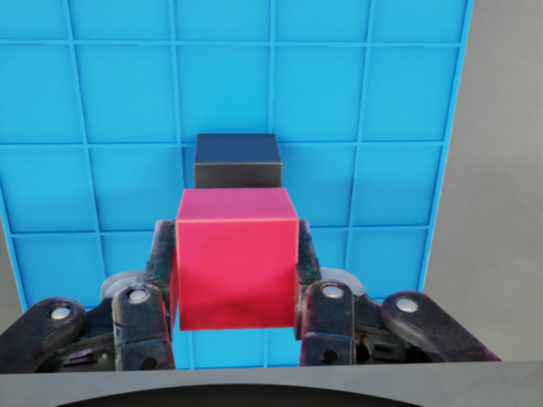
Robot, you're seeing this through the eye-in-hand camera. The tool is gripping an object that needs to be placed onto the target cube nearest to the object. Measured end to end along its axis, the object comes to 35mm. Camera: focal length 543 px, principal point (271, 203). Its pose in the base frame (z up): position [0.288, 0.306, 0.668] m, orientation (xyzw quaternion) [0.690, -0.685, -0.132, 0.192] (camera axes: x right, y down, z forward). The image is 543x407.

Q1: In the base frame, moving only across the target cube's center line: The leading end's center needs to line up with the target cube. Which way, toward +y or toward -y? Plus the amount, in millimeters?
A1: 1.7 mm -y

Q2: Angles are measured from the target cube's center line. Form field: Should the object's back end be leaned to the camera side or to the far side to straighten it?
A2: The back end should be leaned 10° to the far side.

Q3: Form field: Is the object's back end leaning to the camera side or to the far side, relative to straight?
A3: The back end leans 10° to the camera side.

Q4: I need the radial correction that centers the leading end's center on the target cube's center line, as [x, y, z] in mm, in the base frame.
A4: [-1.9, -1.7, 0.0]

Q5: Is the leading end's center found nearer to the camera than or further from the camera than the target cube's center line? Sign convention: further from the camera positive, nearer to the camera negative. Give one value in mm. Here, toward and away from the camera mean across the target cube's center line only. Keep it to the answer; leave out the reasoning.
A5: -1.9

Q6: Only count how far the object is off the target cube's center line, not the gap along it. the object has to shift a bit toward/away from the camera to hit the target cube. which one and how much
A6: away, 1.9 mm

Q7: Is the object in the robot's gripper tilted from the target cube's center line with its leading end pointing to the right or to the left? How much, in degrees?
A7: 1 deg left

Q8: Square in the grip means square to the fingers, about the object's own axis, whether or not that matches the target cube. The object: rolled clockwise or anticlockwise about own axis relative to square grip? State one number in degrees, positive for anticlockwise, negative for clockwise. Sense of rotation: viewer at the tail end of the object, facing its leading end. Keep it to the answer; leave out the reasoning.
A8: 0

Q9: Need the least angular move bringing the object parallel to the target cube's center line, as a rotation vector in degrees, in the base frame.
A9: [0, -10, 0]

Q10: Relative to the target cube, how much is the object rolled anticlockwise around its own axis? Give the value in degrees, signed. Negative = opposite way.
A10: 0

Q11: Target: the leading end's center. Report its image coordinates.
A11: (235, 235)

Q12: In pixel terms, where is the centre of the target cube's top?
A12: (238, 203)

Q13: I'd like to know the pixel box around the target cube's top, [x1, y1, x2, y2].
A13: [192, 162, 283, 241]

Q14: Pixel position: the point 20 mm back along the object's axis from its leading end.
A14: (236, 257)

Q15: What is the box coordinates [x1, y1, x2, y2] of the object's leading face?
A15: [183, 187, 285, 282]

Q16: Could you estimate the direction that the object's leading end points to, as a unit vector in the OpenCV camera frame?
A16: [-0.09, -0.28, 0.96]

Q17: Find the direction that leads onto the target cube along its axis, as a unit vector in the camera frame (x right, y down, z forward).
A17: [-0.08, -0.45, 0.89]

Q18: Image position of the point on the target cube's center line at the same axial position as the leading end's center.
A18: (240, 240)

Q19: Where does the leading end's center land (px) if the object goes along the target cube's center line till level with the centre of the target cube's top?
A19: (234, 199)
